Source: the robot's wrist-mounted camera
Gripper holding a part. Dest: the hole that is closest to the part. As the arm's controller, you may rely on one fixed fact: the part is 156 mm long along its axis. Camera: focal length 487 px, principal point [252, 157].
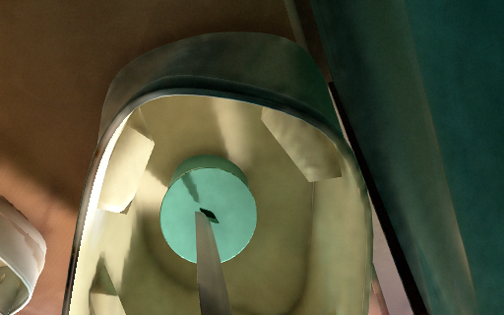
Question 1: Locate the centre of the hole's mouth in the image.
[209, 215]

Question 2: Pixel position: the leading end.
[202, 214]

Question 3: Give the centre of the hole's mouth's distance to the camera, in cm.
23.1 cm

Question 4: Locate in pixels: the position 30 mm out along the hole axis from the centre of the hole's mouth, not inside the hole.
[213, 223]

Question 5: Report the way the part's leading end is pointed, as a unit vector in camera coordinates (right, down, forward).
[-0.13, -0.13, 0.98]

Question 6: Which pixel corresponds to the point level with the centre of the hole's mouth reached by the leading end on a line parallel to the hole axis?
[201, 213]

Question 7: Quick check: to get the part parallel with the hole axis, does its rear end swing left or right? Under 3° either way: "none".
none

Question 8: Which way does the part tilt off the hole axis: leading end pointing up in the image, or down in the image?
up

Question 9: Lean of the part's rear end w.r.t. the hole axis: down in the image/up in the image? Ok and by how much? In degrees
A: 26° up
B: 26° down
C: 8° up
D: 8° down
D

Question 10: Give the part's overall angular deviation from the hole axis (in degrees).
8
